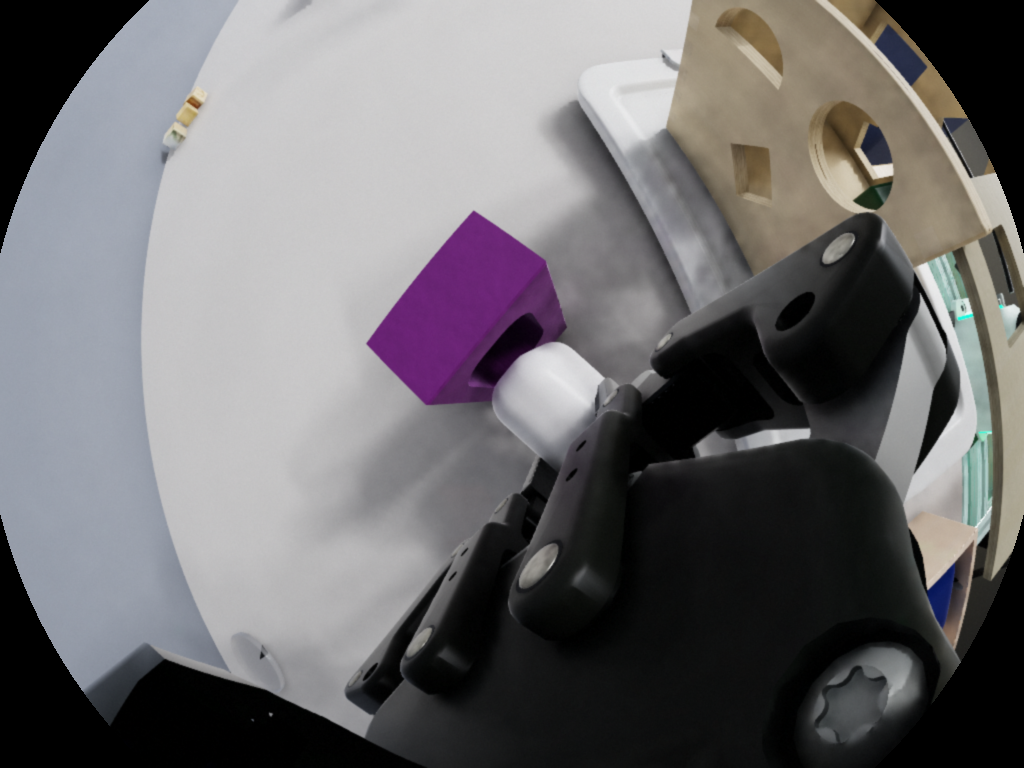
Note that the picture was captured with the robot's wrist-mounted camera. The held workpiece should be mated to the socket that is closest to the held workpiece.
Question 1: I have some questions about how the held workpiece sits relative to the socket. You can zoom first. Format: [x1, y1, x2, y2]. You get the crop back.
[430, 260, 640, 470]
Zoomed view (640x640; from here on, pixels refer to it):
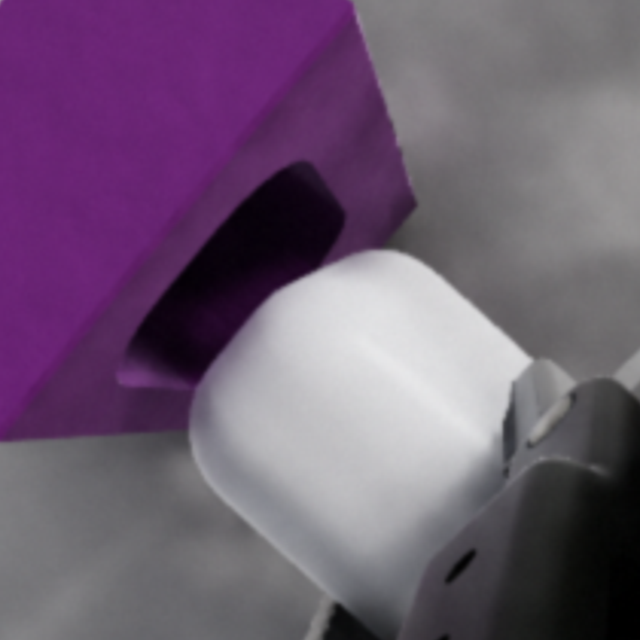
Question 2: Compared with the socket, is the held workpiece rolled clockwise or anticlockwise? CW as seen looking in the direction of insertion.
Anticlockwise
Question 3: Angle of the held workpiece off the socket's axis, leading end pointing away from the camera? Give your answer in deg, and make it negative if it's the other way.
-5
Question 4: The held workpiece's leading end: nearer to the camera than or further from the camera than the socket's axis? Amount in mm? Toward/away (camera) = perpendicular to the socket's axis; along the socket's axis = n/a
2 mm further
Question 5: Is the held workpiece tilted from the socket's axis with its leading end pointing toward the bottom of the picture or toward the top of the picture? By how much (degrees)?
1 degree up
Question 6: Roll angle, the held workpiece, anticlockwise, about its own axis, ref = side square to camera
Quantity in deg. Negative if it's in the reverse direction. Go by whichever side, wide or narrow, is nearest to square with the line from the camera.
+17
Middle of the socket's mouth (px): (246, 289)
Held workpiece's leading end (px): (271, 314)
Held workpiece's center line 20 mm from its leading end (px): (391, 421)
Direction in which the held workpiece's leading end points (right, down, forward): [-0.74, -0.67, 0.08]
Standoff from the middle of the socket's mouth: 4 mm
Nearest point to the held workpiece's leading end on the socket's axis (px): (270, 310)
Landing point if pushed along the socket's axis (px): (248, 294)
